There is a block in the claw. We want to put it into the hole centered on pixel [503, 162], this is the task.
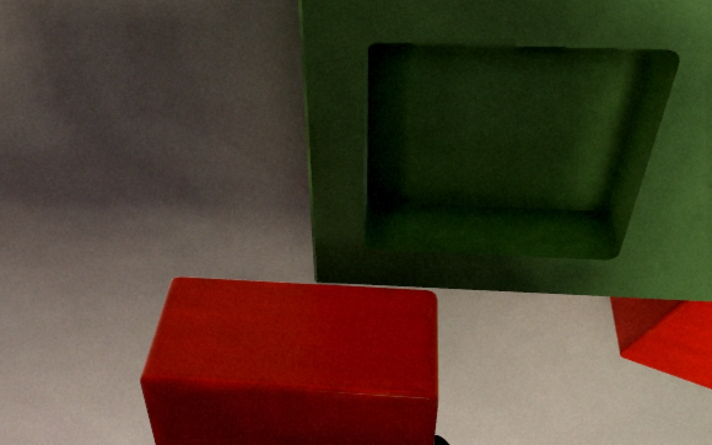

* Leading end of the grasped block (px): (306, 366)
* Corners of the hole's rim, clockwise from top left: (364, 42), (683, 50), (617, 260), (363, 249)
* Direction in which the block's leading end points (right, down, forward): [0.10, -0.65, 0.76]
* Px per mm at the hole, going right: 8.3
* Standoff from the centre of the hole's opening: 17.0 mm
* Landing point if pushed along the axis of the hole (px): (318, 265)
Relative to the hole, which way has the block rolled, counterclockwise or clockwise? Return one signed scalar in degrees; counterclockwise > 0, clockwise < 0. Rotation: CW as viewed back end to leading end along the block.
0
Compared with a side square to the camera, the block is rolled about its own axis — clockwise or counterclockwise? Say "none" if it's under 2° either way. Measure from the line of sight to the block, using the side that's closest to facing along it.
Counterclockwise
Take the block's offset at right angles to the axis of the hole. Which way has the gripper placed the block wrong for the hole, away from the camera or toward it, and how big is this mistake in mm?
Away from the camera, 20.7 mm.
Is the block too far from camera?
Yes
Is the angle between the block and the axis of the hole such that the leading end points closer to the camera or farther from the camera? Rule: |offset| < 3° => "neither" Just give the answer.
Farther
